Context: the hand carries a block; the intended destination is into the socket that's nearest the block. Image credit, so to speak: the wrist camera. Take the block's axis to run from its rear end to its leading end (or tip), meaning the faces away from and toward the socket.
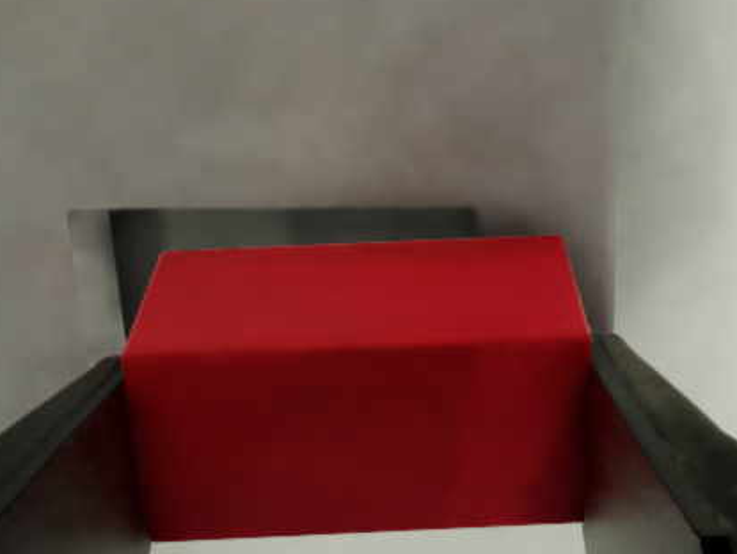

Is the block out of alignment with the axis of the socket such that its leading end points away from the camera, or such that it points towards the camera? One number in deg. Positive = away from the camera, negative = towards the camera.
-1

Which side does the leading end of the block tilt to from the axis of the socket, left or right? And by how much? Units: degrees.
left, 6°

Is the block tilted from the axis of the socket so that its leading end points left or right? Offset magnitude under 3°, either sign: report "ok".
left

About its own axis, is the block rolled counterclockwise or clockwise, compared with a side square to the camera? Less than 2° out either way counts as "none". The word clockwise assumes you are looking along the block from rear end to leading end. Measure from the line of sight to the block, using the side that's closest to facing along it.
counterclockwise
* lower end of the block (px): (367, 327)
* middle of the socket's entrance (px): (277, 306)
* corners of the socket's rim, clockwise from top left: (65, 209), (476, 205), (480, 399), (93, 399)
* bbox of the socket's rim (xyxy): [65, 205, 480, 399]
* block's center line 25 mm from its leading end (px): (363, 442)
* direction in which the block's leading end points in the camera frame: [-0.04, -0.40, 0.92]
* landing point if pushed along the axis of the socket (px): (370, 313)
